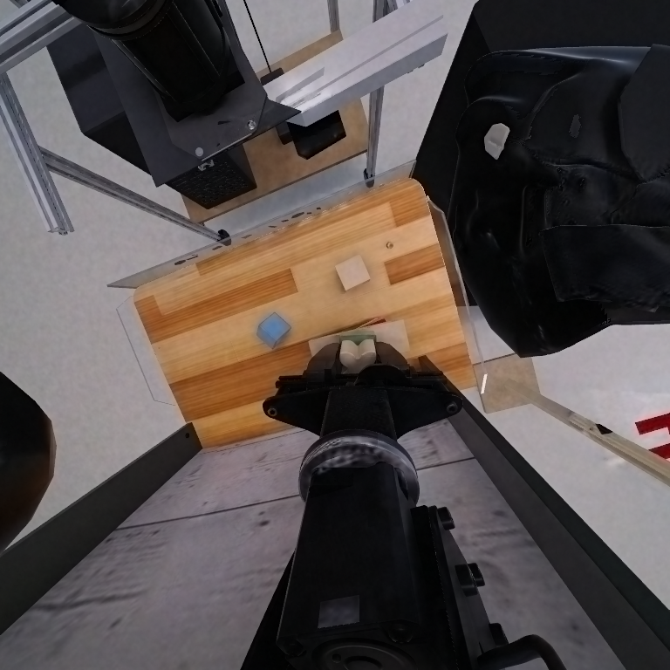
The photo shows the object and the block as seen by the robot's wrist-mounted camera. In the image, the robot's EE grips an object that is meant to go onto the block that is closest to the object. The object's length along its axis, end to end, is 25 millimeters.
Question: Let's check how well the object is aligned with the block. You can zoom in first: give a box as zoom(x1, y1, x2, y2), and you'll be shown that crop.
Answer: zoom(300, 290, 400, 390)
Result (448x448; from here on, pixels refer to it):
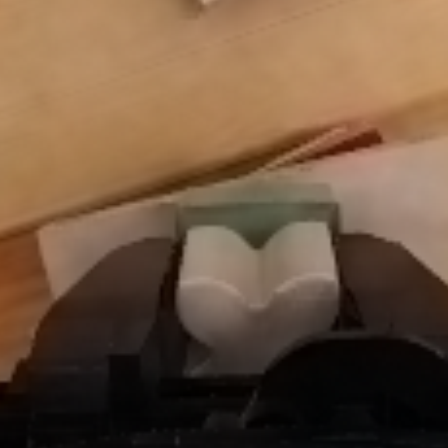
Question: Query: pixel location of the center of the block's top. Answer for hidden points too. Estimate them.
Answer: [260, 284]
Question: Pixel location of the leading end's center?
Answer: [258, 287]
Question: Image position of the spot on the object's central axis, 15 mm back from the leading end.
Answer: [259, 324]
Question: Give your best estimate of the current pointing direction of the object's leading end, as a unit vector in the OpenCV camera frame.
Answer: [0.09, -0.31, 0.94]
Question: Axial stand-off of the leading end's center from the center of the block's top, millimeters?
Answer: Can't tell exactly when looking along the axis: roughly 0 to 16 mm. A side view would help.
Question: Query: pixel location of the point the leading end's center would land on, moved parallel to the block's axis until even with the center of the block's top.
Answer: [258, 284]
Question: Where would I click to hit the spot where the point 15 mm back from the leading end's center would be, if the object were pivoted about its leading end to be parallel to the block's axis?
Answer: [257, 308]
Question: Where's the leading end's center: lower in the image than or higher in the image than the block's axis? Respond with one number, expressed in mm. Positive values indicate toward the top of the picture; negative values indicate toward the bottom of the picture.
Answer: 0
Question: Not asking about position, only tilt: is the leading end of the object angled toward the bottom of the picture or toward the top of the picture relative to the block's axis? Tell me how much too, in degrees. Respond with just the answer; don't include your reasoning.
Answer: 10 degrees up
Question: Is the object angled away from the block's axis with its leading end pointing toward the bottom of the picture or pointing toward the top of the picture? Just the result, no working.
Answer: Up
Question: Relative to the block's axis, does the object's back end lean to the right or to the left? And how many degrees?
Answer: 1 degree right
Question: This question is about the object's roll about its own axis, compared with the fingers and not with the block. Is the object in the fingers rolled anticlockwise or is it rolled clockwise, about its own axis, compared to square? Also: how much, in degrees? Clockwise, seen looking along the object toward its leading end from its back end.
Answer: 1 degree clockwise
